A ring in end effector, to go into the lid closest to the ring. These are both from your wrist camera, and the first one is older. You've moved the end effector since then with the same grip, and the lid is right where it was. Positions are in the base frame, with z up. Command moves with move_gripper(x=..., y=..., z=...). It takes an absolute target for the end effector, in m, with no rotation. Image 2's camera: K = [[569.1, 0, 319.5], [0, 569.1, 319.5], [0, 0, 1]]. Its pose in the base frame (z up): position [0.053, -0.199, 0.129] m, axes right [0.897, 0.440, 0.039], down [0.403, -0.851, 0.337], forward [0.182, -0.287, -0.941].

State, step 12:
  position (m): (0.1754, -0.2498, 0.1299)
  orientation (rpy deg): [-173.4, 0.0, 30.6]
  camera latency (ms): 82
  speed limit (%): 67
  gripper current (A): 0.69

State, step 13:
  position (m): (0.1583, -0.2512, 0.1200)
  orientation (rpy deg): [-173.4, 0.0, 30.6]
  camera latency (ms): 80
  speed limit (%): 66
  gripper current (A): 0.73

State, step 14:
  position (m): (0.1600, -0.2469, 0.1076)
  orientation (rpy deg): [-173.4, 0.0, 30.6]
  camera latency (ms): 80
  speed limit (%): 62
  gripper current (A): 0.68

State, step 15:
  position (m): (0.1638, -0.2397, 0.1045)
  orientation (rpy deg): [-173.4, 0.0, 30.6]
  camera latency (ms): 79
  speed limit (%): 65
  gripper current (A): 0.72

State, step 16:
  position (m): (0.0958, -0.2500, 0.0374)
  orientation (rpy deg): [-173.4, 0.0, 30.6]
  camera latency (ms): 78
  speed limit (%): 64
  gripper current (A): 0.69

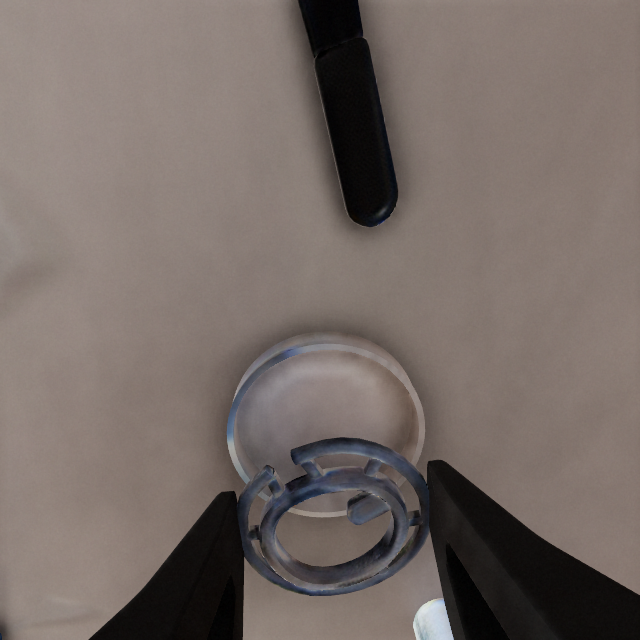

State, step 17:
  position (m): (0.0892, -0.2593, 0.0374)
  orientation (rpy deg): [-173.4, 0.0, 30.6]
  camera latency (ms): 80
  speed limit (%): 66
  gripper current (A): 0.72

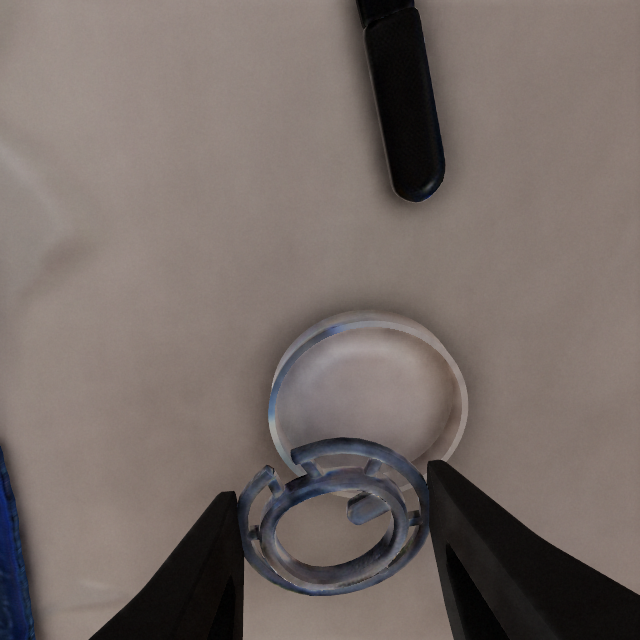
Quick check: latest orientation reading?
[-173.4, 0.0, 30.6]
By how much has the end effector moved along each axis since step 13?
(-0.0691, -0.0081, -0.0826)
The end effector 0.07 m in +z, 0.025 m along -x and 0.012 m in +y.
move_gripper(x=0.0642, y=-0.2473, z=0.1074)
